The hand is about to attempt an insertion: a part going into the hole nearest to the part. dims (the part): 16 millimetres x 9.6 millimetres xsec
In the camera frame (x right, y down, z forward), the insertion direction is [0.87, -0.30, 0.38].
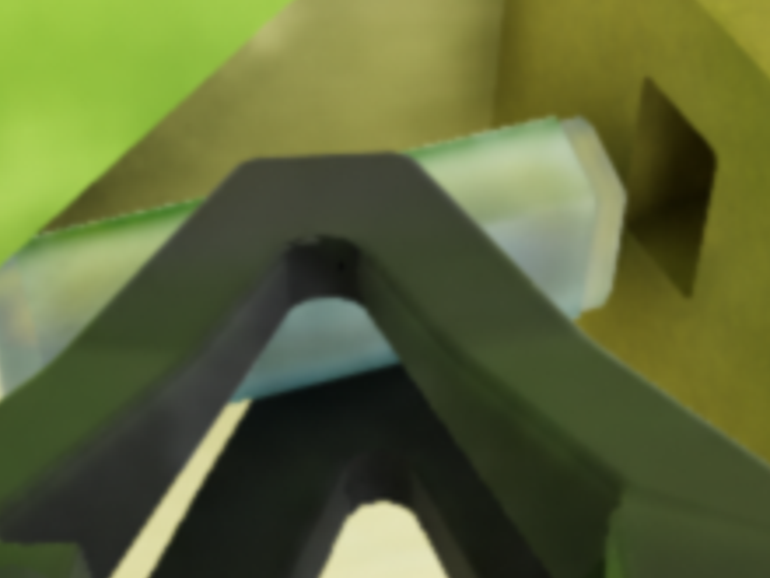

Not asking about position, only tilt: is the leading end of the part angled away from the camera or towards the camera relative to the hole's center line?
Towards
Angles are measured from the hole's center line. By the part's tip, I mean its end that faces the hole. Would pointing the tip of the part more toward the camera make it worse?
Yes
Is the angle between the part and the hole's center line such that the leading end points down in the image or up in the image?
Down
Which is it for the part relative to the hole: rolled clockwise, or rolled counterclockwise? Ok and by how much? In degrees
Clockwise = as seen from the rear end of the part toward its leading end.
4° clockwise
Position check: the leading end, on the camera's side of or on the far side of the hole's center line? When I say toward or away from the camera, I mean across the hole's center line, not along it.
Far side
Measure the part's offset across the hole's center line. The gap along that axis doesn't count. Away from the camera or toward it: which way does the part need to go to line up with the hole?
toward
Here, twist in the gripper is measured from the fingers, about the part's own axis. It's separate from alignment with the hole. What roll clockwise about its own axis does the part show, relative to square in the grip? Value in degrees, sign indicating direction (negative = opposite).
14
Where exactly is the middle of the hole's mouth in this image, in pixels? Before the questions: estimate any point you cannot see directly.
[667, 189]
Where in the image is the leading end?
[600, 210]
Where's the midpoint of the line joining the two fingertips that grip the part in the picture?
[350, 258]
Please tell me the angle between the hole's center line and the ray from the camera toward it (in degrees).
63
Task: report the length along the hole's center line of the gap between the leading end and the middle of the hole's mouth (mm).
2
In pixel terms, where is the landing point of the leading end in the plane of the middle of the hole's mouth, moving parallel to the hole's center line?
[621, 202]
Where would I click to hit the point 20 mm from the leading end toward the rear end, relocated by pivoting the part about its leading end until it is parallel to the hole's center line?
[386, 289]
